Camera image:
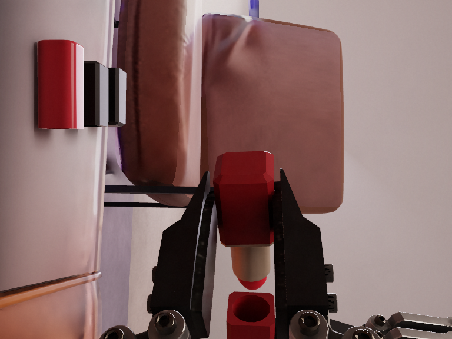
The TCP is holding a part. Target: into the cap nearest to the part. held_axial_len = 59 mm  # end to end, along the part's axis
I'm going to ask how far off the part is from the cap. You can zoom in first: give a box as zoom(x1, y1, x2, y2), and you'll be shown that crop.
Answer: zoom(190, 150, 370, 330)
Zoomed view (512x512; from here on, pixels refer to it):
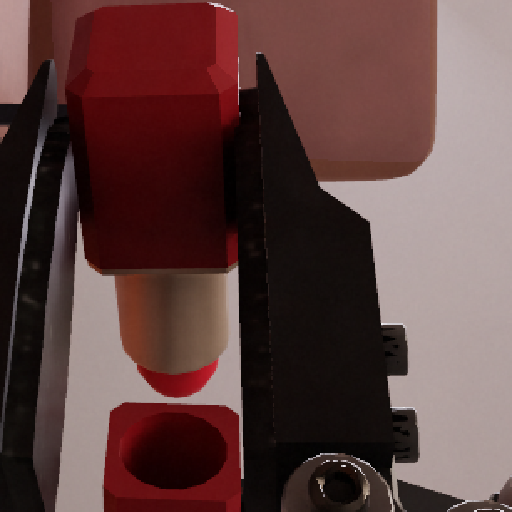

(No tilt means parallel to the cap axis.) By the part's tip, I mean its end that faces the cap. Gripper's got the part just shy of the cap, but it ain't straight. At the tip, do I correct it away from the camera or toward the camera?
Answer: Toward

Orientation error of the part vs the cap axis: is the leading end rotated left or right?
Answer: right

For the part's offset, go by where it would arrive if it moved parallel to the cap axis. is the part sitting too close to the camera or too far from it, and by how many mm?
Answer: too close to the camera, 4.4 mm

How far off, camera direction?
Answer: 4.4 mm too close to the camera.

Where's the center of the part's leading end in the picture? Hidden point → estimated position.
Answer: (178, 382)

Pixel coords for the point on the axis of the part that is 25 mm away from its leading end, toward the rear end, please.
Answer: (168, 250)

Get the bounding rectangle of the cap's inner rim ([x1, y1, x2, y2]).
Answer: [119, 412, 226, 489]

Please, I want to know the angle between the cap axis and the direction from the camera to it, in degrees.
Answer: 47 deg

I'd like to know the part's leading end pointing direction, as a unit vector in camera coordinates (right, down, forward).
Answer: [0.08, 0.84, 0.53]

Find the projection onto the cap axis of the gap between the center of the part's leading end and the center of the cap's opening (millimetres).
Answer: 17.1 mm

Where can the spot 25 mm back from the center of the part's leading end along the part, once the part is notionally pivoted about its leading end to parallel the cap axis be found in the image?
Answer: (179, 240)

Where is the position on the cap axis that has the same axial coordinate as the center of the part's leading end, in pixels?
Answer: (173, 362)

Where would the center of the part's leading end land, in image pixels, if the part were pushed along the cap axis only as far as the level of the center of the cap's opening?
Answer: (178, 470)
